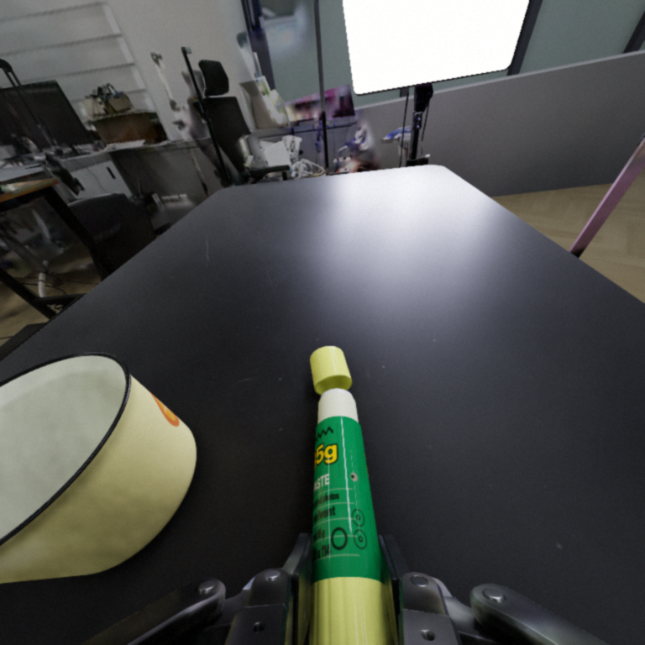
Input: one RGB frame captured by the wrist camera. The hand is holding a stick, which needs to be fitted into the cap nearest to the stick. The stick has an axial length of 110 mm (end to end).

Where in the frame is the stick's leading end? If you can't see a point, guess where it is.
(336,399)
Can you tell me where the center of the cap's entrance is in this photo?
(333,386)
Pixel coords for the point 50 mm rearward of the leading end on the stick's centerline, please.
(340,471)
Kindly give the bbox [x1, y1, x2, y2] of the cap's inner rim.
[316, 375, 350, 395]
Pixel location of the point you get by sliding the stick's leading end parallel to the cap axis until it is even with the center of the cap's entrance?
(333,384)
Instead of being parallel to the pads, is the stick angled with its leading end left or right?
Left
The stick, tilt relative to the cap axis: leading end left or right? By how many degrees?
Right, 8°
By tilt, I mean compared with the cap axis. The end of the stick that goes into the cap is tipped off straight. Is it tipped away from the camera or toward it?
away
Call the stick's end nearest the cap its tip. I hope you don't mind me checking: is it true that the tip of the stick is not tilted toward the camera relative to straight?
Yes
